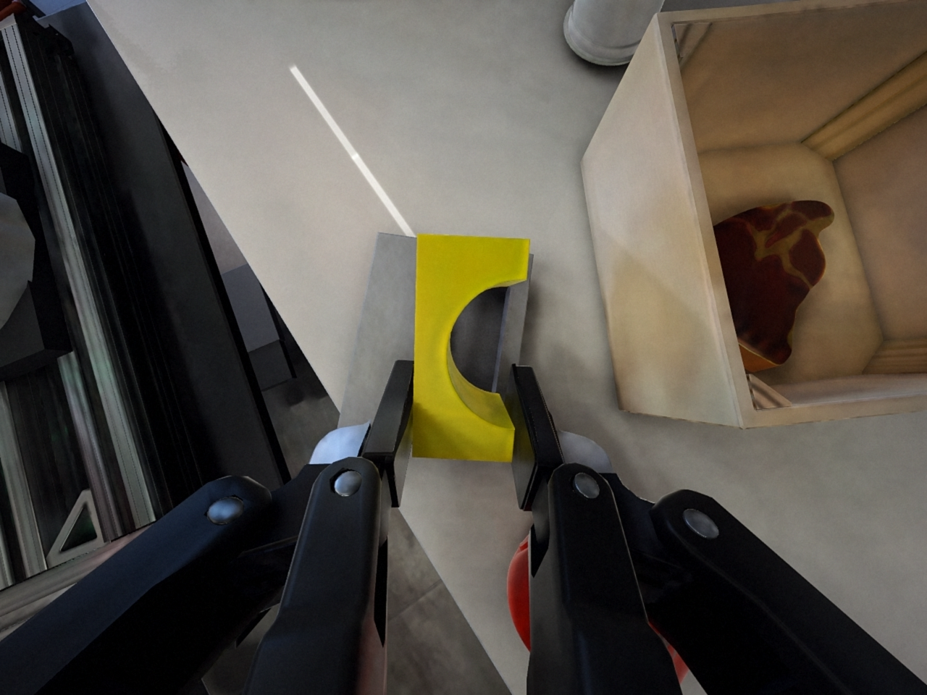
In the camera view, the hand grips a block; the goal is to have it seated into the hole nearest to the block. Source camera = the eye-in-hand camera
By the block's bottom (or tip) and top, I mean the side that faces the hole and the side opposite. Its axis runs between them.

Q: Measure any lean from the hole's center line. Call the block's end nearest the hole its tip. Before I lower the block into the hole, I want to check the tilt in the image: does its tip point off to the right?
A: No

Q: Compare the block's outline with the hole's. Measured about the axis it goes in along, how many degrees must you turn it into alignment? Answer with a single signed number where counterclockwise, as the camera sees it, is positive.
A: -6 degrees

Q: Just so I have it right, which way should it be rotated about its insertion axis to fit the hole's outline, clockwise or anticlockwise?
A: Clockwise

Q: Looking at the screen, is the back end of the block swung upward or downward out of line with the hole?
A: downward
